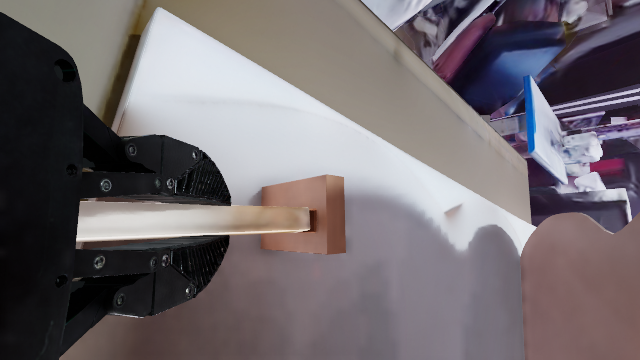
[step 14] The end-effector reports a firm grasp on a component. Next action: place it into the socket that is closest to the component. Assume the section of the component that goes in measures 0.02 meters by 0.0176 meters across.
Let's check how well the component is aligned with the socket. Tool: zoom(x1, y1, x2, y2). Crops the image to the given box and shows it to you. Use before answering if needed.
zoom(190, 130, 330, 270)
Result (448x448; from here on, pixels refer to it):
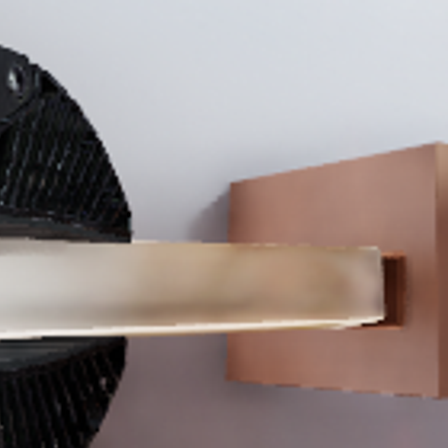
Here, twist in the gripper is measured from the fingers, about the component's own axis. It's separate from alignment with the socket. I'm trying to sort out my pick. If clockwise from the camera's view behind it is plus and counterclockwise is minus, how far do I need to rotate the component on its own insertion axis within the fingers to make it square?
8°
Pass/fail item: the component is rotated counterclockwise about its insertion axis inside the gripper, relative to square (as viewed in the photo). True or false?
True
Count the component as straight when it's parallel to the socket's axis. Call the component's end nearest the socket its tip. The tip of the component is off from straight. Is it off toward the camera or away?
toward
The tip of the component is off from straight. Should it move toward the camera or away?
away
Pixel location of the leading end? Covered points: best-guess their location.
(361, 288)
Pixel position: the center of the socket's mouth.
(377, 290)
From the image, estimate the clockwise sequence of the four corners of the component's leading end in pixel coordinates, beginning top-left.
(335, 260), (382, 246), (388, 318), (340, 328)
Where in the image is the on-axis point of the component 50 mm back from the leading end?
(177, 288)
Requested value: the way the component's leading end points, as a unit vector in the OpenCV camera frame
[0.76, 0.08, 0.65]
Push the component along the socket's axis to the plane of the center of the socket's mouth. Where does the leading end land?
(371, 288)
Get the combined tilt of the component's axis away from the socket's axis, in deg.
2°
